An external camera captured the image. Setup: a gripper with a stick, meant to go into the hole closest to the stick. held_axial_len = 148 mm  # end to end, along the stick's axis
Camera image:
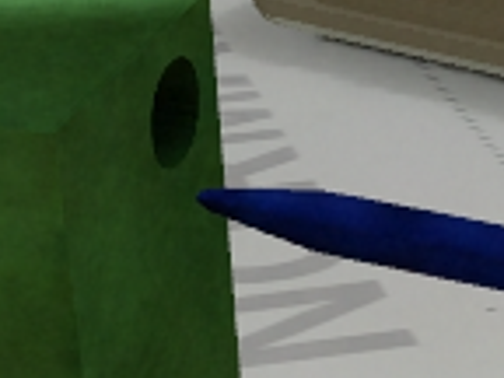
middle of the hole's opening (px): (175, 113)
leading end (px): (198, 196)
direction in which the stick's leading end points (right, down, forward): [-0.95, -0.20, 0.24]
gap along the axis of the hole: 4.0 mm
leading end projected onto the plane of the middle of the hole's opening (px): (162, 191)
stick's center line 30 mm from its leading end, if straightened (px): (485, 237)
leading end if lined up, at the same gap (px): (211, 117)
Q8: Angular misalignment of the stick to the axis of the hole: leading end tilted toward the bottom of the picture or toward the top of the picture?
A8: up
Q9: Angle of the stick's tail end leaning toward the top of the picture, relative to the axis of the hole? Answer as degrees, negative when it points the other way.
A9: -3
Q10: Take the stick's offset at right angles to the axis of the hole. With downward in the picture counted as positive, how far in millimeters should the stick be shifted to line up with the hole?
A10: -8.0 mm
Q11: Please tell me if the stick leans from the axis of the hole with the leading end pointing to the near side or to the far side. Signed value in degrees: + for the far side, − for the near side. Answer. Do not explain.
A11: -10
